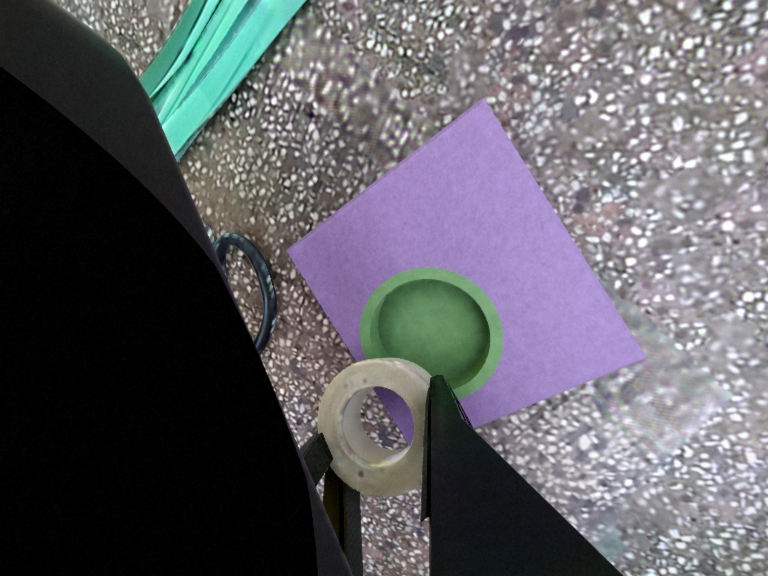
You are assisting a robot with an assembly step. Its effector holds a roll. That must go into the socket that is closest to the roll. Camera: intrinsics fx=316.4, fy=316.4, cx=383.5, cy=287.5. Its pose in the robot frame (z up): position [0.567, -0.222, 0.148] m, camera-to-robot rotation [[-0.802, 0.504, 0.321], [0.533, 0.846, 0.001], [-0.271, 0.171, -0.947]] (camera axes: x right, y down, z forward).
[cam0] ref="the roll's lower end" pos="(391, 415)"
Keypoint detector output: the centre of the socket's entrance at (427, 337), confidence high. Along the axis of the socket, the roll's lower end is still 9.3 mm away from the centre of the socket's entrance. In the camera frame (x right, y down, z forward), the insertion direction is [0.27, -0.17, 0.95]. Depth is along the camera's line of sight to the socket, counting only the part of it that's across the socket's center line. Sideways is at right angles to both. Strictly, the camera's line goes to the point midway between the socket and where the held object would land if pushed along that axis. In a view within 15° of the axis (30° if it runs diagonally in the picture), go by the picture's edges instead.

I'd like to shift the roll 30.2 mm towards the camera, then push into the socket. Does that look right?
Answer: Not yet. Tilt the roll's rear end 10° right and 18° away from the camera, pivoting on its leading end. Then make that move, and slide it straight in.
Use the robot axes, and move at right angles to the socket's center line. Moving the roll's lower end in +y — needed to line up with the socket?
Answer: No
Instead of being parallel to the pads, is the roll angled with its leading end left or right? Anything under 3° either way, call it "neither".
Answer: neither
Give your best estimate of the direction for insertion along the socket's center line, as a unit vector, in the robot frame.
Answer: [0.00, 0.00, -1.00]
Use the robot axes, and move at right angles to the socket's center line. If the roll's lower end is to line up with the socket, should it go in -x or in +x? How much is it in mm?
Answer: 24.9 mm -x
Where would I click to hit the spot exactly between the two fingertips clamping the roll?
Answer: (385, 415)
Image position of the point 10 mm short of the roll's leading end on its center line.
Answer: (383, 420)
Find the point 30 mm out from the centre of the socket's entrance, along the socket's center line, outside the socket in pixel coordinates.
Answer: (412, 371)
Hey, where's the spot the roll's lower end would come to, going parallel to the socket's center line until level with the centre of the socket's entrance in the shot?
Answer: (397, 402)
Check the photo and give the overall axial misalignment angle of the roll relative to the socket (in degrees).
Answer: 21
